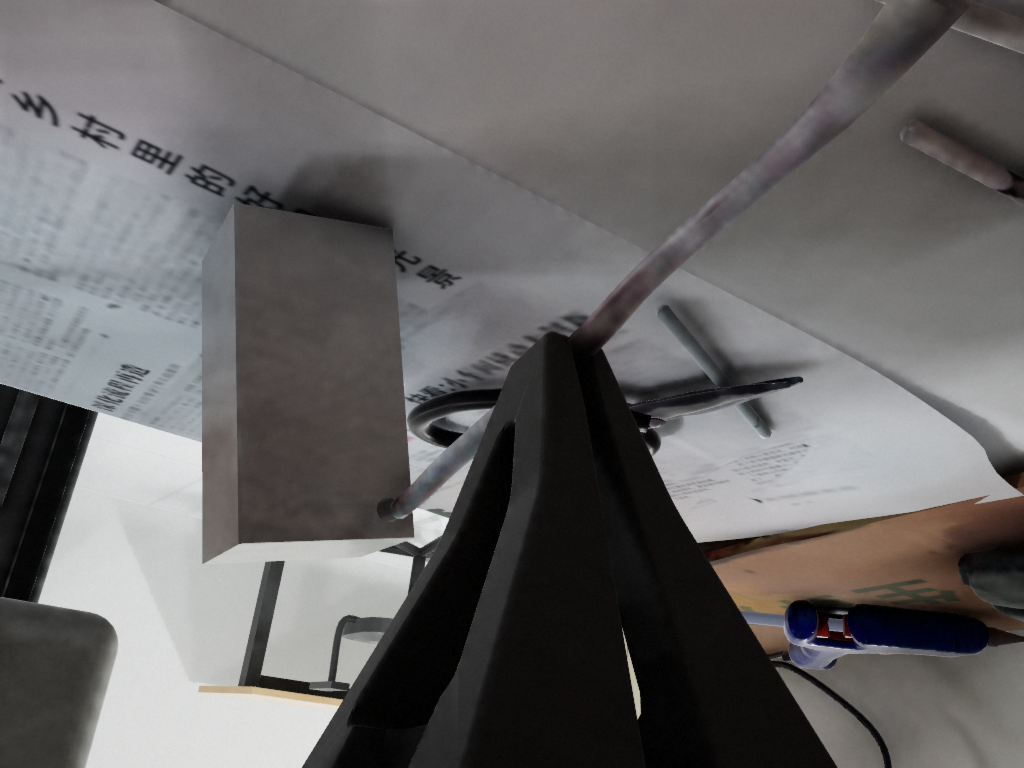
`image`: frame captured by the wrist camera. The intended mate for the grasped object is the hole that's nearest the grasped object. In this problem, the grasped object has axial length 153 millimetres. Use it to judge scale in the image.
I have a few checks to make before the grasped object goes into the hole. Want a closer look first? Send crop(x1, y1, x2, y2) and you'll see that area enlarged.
crop(370, 450, 490, 570)
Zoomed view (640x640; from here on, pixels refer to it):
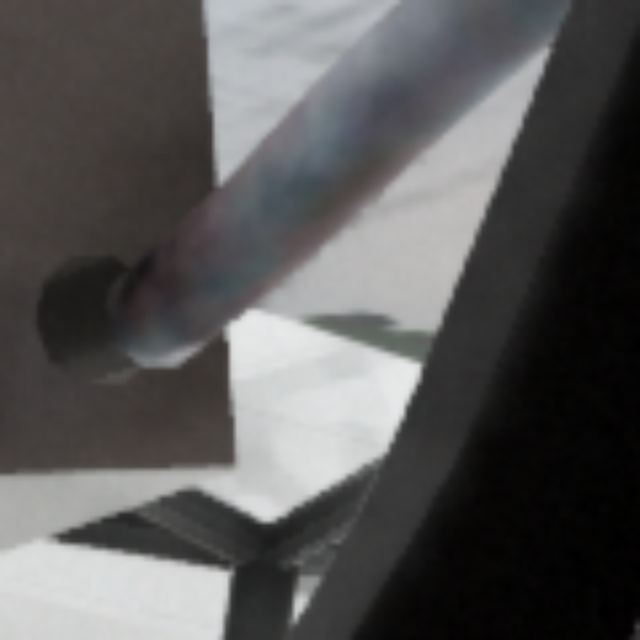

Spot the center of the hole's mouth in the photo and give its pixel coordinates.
(98, 319)

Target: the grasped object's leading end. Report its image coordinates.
(154, 317)

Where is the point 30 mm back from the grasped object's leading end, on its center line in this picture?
(418, 68)

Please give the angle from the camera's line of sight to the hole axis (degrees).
25 degrees

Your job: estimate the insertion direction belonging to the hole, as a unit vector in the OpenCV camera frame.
[-0.51, 0.29, 0.81]

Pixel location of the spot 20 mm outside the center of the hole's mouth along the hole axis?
(291, 234)

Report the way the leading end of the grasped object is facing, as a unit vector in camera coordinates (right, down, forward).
[-0.44, 0.43, 0.79]

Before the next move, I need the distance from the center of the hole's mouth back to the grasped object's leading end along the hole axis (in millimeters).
6.0 mm

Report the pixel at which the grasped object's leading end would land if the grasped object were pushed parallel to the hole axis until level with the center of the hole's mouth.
(99, 341)

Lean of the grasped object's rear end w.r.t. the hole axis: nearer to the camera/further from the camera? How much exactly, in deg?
0 degrees

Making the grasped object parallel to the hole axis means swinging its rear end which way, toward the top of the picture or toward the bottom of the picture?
Down

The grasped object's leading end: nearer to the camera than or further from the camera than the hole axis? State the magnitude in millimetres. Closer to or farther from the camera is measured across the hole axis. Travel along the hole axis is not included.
Nearer, 0.3 mm
